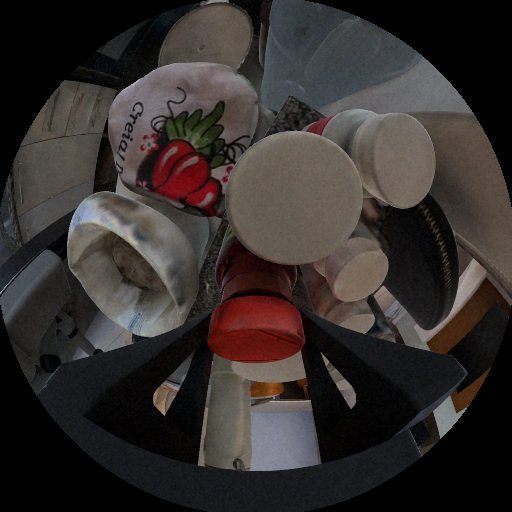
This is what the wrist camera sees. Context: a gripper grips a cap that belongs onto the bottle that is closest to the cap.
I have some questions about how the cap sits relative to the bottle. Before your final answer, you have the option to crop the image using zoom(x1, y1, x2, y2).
zoom(170, 230, 310, 370)
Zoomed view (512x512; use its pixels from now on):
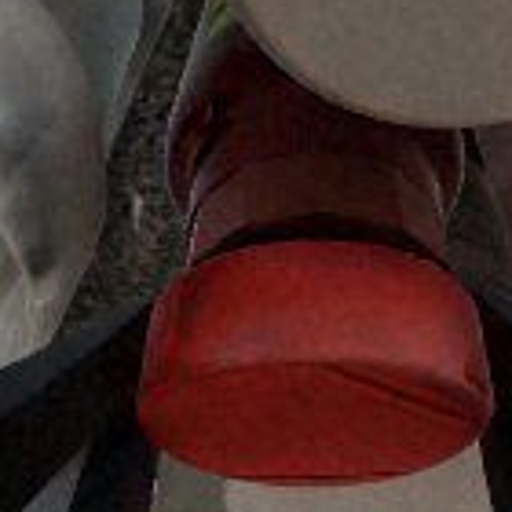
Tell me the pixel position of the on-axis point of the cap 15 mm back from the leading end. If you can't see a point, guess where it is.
(316,432)
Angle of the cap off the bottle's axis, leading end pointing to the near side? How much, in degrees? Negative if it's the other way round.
5
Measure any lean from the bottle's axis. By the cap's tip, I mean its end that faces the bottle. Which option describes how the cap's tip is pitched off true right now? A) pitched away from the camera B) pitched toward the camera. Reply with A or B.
B
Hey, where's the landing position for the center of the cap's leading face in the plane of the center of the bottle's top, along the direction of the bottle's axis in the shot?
(314,312)
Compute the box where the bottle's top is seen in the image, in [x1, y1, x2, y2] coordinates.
[180, 214, 454, 382]
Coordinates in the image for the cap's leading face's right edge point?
(476,329)
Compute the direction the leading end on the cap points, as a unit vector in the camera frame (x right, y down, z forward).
[-0.01, -0.63, 0.78]
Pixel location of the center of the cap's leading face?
(314,336)
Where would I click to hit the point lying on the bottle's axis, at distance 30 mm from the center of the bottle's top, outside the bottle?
(322,500)
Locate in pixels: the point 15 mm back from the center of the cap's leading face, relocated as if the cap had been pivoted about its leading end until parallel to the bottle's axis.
(316,427)
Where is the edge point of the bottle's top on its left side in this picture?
(182,311)
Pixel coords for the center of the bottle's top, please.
(318,312)
